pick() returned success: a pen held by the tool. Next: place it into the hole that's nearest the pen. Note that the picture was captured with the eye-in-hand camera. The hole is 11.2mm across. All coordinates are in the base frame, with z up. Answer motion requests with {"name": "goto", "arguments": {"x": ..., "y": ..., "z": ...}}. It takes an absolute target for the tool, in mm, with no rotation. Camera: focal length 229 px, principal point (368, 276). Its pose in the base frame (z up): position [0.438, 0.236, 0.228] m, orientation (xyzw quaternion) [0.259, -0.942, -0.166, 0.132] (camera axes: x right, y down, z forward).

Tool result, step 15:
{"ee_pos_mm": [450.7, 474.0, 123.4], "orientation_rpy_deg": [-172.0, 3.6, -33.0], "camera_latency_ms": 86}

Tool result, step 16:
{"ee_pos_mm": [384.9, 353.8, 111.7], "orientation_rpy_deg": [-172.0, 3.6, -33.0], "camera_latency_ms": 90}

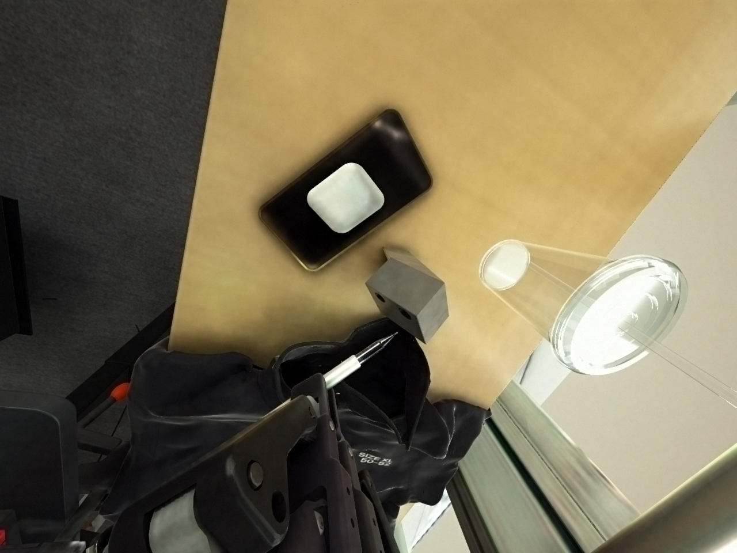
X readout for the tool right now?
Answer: 384.9 mm
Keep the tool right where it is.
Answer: {"name": "goto", "arguments": {"x": 384.9, "y": 353.8, "z": 111.7}}
